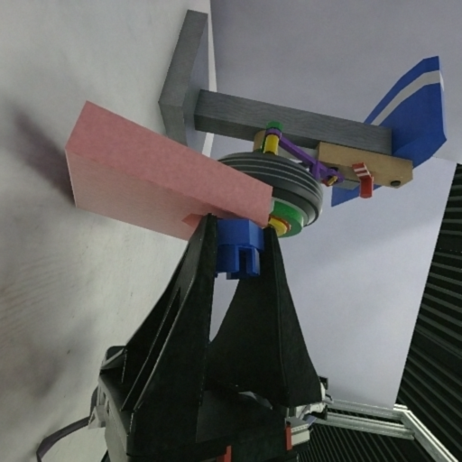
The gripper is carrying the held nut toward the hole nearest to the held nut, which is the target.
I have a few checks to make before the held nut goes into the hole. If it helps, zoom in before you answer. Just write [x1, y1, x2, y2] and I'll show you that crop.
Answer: [180, 160, 380, 360]
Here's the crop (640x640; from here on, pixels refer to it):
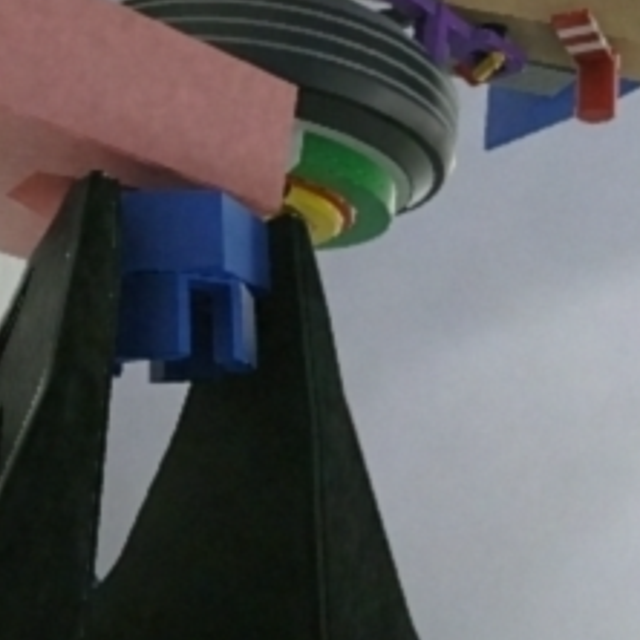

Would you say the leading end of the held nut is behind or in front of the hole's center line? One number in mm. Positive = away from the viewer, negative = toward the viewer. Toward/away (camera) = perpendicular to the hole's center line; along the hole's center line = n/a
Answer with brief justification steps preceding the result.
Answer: Leading end at x=165, y=223, hole at x=95, y=209
Gap along the axis ≈ 7.1 mm
Pushed straight in, it lands at x=172, y=183
Its miss has a component of 40.5 px toward the viewer
Scale that way ≈ 1.9 px/mm
Offset = 40.5 / 1.9 = 21.3 mm
=> -21.3

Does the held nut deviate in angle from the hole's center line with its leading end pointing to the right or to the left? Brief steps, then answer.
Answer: Leading end at x=165, y=223
20 mm back along its center line: x=166, y=345
If it were straight, that would be at x=142, y=343
The difference has a component of 23.2 px to the right
At about 6.43 px/mm, that's 23.2 / 6.43 = 3.6 mm
Its back end leans asin(3.6 / 20) = 10° that way, so its leading end points to the left
=> left
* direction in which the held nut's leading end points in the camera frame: [-0.01, -0.94, 0.33]
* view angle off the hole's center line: 72°
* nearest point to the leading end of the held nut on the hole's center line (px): x=88, y=244
